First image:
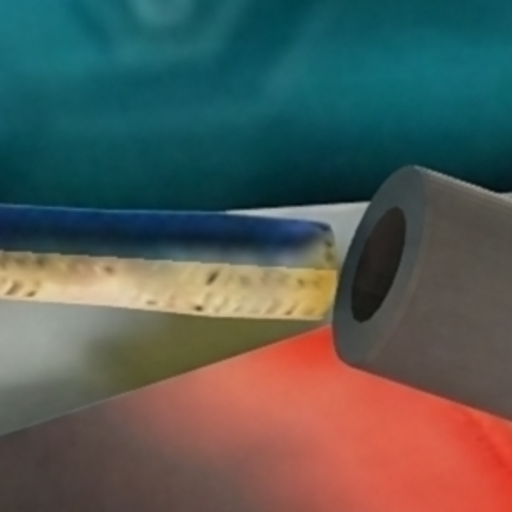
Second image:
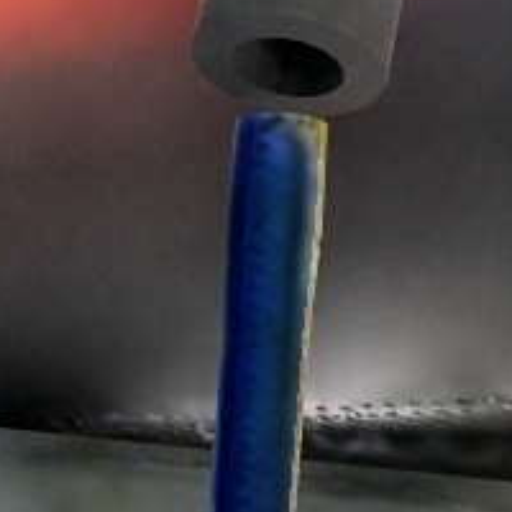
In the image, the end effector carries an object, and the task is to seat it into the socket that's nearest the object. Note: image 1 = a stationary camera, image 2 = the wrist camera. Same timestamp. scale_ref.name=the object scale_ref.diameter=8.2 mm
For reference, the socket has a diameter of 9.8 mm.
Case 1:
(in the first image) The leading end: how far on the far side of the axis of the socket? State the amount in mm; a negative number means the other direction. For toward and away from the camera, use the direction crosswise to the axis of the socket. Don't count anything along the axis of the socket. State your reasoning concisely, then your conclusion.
The first image: leading end at (322, 270), socket at (378, 264)
The second image: leading end at (281, 123), socket at (287, 68)
Let g be the gap along the axis, d the offset away from the first image's camera, and s the offset downward in the first image
s ≈ 1.9 mm
In the first image it looks 4.1 mm out along the axis: 0.94 g + 0.33 d = 4.1
In the second image it looks 0.5 mm across the axis (right is positive): -0.85 d + 0.53 s = 0.5
Solving: g = 4.2 mm, d = 0.6 mm
So: 0.6
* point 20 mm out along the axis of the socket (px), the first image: (153, 187)
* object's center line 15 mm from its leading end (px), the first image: (142, 259)
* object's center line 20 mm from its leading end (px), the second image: (263, 354)
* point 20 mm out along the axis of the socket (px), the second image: (241, 287)
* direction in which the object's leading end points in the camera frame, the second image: [0.08, -1.00, 0.04]
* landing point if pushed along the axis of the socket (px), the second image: (290, 80)
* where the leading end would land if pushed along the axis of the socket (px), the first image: (368, 286)
